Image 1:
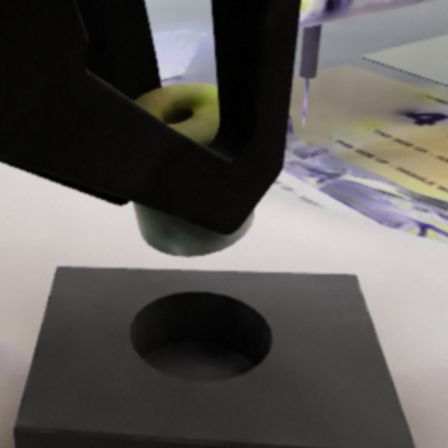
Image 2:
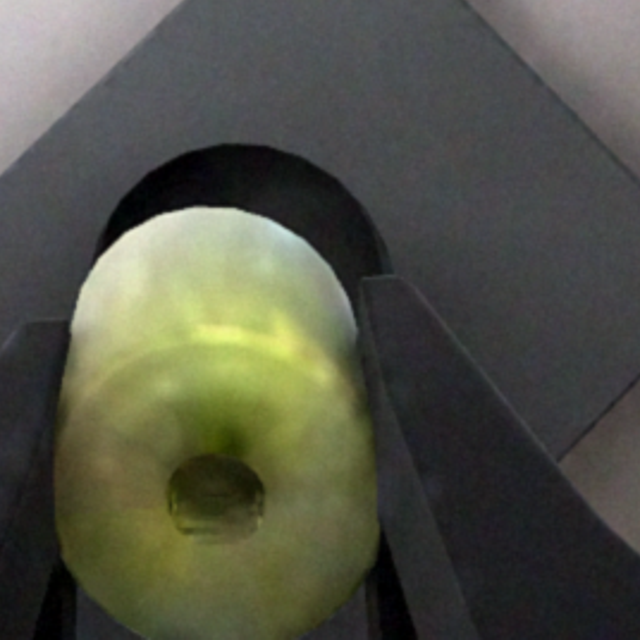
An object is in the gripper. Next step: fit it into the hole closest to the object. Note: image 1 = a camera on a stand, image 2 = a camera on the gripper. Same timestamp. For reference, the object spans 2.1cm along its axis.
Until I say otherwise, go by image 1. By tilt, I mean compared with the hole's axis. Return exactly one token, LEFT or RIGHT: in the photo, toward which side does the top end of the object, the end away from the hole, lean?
LEFT

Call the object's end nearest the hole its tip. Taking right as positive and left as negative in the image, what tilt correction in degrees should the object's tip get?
-9°

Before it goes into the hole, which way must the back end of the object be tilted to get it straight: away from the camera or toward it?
The back end must be tilted 9° away from the camera.

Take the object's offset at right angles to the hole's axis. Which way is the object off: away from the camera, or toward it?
away

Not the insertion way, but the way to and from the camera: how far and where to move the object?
2 mm closer to the camera

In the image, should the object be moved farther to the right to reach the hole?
Yes

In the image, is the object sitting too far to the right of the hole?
No
